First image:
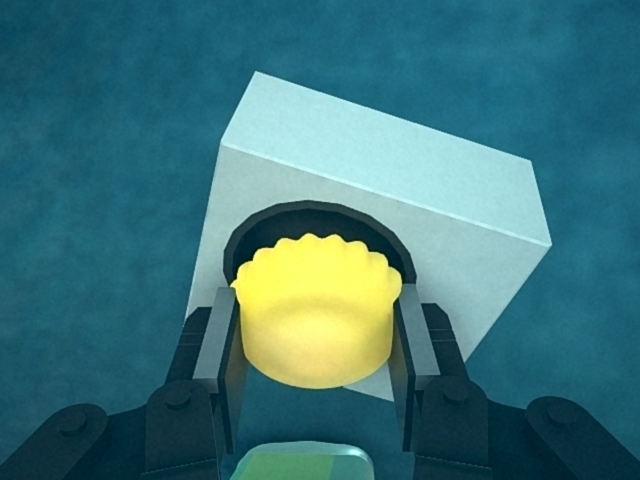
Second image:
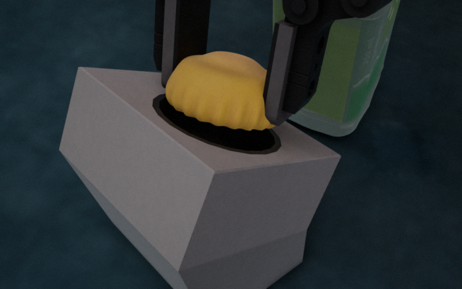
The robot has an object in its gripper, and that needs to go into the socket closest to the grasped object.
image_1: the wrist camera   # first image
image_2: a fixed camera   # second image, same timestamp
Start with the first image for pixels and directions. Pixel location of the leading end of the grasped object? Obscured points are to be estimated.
(317, 293)
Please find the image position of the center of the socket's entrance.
(318, 278)
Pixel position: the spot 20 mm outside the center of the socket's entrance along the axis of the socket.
(307, 334)
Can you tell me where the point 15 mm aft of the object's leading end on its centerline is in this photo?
(317, 336)
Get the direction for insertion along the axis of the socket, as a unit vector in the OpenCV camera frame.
[0.13, -0.64, 0.76]
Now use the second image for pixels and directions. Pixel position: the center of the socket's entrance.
(218, 121)
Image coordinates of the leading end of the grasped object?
(222, 112)
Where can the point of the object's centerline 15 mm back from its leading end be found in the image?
(230, 75)
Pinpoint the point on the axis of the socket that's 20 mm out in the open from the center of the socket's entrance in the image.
(234, 73)
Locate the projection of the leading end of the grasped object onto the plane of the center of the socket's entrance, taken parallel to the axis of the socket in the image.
(219, 120)
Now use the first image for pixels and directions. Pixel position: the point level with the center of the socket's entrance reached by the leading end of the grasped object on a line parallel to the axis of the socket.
(319, 284)
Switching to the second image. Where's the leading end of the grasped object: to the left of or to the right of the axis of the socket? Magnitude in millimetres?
0 mm
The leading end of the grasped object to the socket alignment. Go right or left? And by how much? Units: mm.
0 mm
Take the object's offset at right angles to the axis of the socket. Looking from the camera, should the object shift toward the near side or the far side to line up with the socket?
Near side
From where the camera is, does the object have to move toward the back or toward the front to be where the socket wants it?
front
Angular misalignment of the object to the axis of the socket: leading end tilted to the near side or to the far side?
Near side
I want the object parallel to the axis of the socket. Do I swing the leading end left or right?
Left
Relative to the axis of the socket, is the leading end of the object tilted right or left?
Right
